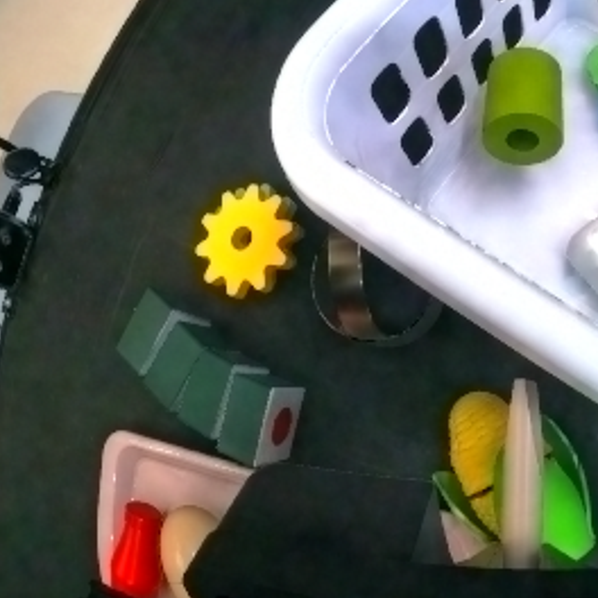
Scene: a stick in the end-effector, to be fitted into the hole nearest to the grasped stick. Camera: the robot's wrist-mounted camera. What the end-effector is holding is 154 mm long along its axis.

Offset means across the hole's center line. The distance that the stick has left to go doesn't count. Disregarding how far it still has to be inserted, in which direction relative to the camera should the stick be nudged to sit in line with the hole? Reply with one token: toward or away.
away

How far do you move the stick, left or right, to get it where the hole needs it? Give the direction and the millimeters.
3.2 mm left

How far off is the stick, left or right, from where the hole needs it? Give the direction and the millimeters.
3.2 mm right

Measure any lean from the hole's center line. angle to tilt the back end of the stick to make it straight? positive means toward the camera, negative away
+11°

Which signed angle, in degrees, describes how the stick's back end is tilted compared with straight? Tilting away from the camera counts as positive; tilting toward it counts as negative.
+11°

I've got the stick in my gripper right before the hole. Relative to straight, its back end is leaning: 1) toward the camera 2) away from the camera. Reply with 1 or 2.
2
